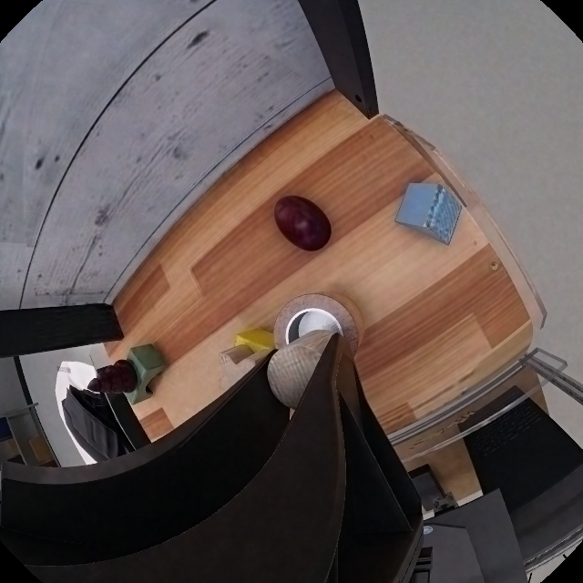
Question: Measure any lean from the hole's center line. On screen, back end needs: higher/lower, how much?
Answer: Higher, 2.0°

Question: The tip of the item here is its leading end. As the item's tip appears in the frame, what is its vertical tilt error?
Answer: Tip tilted up

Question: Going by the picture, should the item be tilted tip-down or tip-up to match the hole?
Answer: tip-down

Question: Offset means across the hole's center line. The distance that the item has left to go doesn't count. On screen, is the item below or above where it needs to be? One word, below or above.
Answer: below

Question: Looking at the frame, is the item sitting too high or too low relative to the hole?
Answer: Too low

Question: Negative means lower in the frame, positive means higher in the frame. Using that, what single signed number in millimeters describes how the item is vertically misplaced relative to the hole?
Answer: -6.2 mm

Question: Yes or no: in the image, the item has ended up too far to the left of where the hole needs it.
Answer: No

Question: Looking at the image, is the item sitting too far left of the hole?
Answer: No

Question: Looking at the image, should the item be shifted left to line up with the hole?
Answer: Yes

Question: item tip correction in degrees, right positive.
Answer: -3.6

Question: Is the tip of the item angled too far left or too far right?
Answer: Too far right
